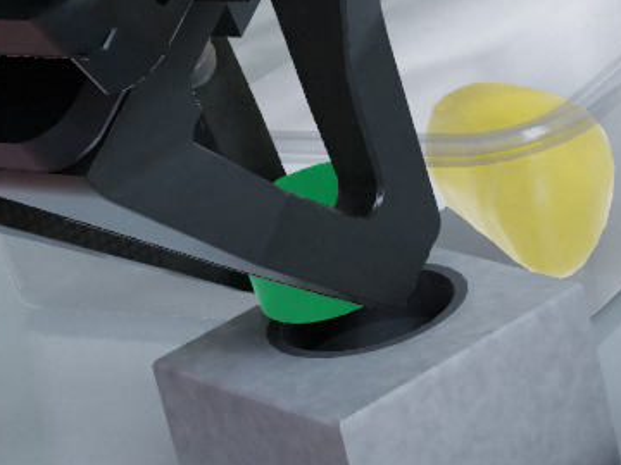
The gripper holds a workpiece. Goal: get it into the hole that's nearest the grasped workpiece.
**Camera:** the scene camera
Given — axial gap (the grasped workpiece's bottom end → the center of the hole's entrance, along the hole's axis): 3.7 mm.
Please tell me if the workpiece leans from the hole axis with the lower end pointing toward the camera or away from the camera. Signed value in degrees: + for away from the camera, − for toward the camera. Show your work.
If it were straight, the workpiece would be seen about 67° from end-on
It's seen about 63° from end-on
Its upper end leans 67 - 63 = 4° toward the camera, so its lower end points away from the camera
Answer: 4
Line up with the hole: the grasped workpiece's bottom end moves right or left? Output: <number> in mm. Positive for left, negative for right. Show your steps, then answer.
Lower end at (337, 278), hole at (367, 309)
Gap along the axis ≈ 3.7 mm
Pushed straight in, it lands at (343, 303)
Its miss has a component of 21.4 px left
Scale that way ≈ 7.65 px/mm
Offset = 21.4 / 7.65 = 2.8 mm
Answer: -2.8
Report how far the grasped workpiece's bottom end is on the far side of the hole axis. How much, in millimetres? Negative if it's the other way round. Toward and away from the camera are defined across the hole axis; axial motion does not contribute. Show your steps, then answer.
Lower end at (337, 278), hole at (367, 309)
Gap along the axis ≈ 3.7 mm
Pushed straight in, it lands at (343, 303)
Its miss has a component of 10.8 px away from the camera
Scale that way ≈ 3.02 px/mm
Offset = 10.8 / 3.02 = 3.6 mm
Answer: 3.6
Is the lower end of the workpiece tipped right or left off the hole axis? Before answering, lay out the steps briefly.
Lower end at (337, 278)
10 mm back along its center line: (314, 213)
If it were straight, that would be at (320, 209)
The difference has a component of 7.0 px left
At about 7.72 px/mm, that's 7.0 / 7.72 = 0.9 mm
Its upper end leans asin(0.9 / 10) = 5° that way, so its lower end points right
Answer: Right
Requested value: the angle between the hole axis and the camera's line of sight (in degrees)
67
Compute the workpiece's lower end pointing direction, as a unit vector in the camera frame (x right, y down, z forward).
[0.29, 0.87, 0.40]
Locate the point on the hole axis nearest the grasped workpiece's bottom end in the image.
(361, 284)
